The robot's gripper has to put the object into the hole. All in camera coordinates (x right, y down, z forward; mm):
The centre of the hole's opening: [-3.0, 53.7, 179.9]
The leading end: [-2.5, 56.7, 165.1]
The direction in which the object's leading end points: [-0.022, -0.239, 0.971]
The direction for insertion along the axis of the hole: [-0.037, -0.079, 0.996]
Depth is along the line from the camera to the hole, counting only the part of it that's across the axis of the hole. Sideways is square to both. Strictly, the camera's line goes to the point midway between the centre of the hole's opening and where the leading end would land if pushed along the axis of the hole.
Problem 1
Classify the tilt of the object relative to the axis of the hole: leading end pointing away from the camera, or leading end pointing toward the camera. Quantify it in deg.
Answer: 9° toward
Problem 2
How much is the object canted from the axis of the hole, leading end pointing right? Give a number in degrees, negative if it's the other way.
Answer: 1
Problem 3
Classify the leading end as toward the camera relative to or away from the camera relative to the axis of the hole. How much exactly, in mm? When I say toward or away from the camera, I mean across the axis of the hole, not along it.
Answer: 1.8 mm away
